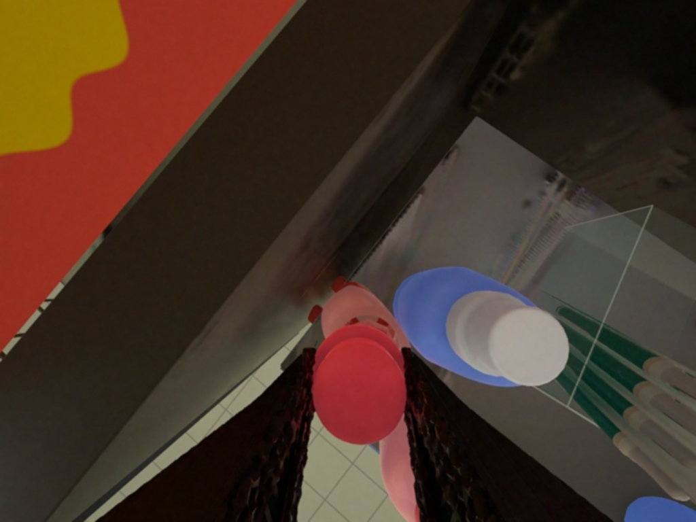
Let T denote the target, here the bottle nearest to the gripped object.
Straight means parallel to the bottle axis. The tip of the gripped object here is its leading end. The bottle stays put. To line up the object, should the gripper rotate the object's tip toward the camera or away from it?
Rotate the tip 7° toward the camera.

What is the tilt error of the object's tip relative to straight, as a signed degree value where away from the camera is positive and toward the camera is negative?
+7°

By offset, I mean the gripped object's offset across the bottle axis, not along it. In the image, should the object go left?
No

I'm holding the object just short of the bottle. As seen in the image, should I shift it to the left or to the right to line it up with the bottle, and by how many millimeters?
To the right, 4.6 mm
